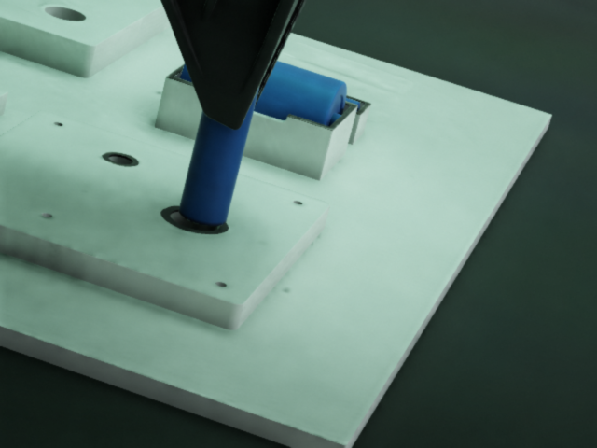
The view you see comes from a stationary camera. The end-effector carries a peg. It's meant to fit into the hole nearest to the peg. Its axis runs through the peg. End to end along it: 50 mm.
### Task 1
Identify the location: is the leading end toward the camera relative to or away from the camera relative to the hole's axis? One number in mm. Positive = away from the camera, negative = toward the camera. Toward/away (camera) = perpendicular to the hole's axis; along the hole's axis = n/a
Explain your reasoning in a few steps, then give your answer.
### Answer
Leading end at (202,216), hole at (195,220)
Gap along the axis ≈ 1.7 mm
Pushed straight in, it lands at (201,221)
Its miss has a component of 0.2 px toward the camera
Scale that way ≈ 1.1 px/mm
Offset = 0.2 / 1.1 = 0.2 mm
So: -0.2

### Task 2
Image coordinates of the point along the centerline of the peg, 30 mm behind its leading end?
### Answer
(222,131)

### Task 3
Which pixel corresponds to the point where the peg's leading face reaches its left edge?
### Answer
(178,211)

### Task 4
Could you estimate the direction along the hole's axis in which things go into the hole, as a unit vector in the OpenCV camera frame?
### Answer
[-0.24, 0.91, 0.35]

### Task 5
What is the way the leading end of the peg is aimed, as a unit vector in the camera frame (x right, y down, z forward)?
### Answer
[-0.24, 0.91, 0.35]

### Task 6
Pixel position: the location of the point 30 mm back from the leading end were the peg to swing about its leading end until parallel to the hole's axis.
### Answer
(222,131)

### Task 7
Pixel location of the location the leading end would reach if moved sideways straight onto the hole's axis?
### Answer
(196,215)
